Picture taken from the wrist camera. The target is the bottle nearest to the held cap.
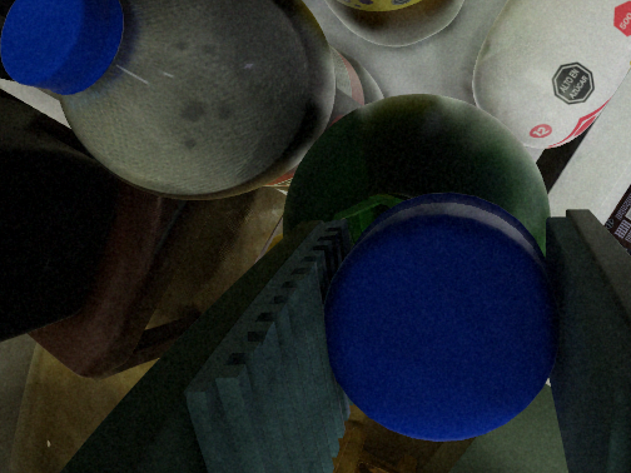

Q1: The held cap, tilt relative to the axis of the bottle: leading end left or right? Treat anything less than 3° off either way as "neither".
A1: neither
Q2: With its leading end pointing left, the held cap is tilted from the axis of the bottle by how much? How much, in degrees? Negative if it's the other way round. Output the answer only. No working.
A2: -1
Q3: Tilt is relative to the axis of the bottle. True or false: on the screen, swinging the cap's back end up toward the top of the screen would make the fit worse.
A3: False
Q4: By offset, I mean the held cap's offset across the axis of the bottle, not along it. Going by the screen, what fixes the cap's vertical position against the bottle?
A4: Bring it higher
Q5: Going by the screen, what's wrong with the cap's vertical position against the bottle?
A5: It's low
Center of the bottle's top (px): (378, 256)
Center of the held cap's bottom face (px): (446, 298)
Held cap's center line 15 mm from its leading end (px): (440, 330)
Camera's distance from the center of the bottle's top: 12.1 cm
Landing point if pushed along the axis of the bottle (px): (452, 266)
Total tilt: 5°
